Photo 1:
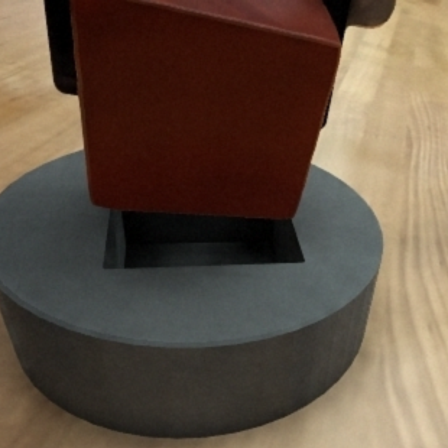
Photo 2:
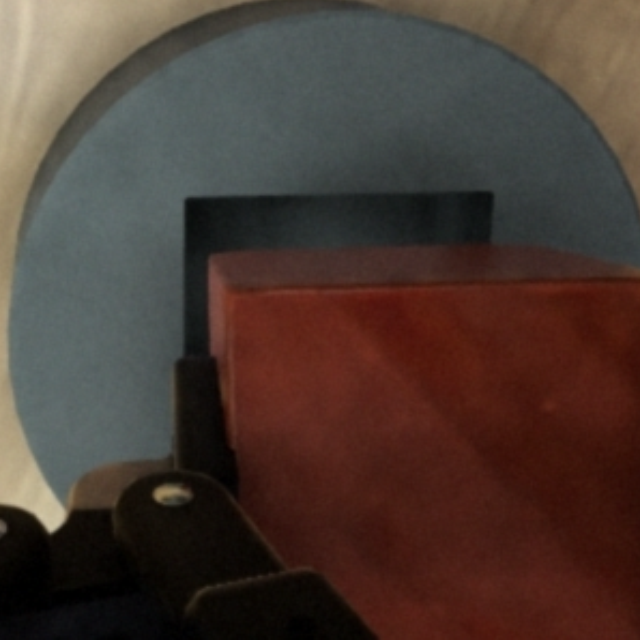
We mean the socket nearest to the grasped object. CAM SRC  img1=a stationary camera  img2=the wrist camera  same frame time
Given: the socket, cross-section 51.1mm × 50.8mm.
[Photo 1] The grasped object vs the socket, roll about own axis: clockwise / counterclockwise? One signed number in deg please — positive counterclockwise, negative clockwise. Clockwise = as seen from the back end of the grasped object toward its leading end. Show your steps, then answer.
Across its leading end, its midline runs from (94, 146) to (280, 165)
Matched to the socket, that would run from (94, 144) to (281, 166)
So it's rolled about 1° counterclockwise
Final answer: 1
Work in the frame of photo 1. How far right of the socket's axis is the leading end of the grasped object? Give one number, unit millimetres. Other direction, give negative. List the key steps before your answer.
Leading end at (194, 156), socket at (204, 214)
Gap along the axis ≈ 16.4 mm
Pushed straight in, it lands at (196, 206)
Its miss has a component of 7.9 px left
Scale that way ≈ 3.53 px/mm
Offset = 7.9 / 3.53 = 2.2 mm
Final answer: -2.2
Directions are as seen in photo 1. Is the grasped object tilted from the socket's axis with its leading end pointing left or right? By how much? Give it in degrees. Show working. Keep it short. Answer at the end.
Leading end at (194, 156)
30 mm back along its center line: (203, 56)
If it were straight, that would be at (189, 44)
The difference has a component of 13.4 px right
At about 4.37 px/mm, that's 13.4 / 4.37 = 3.1 mm
Its back end leans asin(3.1 / 30) = 6° that way, so its leading end points left
Final answer: left, 6°
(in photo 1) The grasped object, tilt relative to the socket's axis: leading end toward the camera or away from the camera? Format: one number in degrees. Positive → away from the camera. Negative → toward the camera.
11
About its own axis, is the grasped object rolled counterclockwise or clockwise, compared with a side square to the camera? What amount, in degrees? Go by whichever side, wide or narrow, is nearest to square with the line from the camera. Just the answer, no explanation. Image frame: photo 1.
counterclockwise, 6°
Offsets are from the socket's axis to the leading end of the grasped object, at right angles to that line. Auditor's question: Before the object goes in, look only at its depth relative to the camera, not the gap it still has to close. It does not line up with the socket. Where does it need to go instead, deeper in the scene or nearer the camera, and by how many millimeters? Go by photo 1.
Nearer the camera, 4.4 mm
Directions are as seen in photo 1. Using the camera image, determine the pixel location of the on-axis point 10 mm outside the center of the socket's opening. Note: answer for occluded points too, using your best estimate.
(203, 184)
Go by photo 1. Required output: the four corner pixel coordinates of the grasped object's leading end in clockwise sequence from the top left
(98, 93), (268, 118), (295, 222), (89, 210)
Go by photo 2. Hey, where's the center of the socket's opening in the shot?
(334, 342)
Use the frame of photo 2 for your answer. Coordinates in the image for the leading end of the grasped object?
(371, 405)
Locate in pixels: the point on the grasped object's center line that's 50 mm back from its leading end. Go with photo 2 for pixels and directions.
(447, 503)
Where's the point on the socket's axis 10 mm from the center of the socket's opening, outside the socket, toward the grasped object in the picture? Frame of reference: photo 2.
(349, 364)
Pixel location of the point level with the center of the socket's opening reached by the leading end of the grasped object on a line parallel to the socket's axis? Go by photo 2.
(345, 366)
